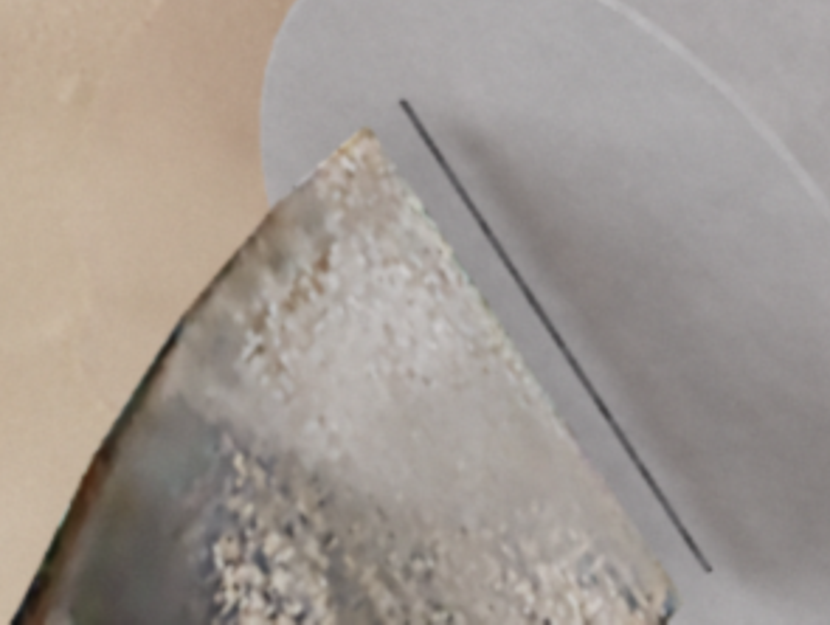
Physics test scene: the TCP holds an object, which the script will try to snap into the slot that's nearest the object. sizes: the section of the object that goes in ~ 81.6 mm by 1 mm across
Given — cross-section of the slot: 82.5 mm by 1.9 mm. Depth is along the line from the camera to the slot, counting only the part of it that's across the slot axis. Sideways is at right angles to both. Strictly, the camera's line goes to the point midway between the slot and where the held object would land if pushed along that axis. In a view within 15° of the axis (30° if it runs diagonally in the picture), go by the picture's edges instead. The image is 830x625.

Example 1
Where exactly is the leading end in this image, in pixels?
(525, 364)

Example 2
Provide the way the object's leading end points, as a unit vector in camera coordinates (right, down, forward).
[0.42, -0.30, 0.85]

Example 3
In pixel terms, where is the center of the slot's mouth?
(555, 336)

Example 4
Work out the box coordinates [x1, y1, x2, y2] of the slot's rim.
[400, 100, 710, 571]

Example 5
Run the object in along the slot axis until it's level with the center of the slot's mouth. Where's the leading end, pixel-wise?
(564, 331)

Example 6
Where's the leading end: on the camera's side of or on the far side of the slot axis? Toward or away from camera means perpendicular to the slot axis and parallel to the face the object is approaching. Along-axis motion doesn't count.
Camera's side

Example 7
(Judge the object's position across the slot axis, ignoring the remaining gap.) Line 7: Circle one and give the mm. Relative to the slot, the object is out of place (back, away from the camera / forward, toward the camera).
Forward, toward the camera, 2.5 mm

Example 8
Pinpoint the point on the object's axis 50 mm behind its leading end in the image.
(319, 577)

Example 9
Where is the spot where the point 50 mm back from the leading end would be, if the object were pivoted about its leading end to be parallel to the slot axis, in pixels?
(258, 593)

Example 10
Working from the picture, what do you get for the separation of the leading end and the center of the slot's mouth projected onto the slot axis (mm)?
8.6 mm

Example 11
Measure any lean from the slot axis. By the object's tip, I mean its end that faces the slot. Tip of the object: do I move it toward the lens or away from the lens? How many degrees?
Toward the lens, 15°

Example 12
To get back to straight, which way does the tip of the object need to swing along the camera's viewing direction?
Toward the camera
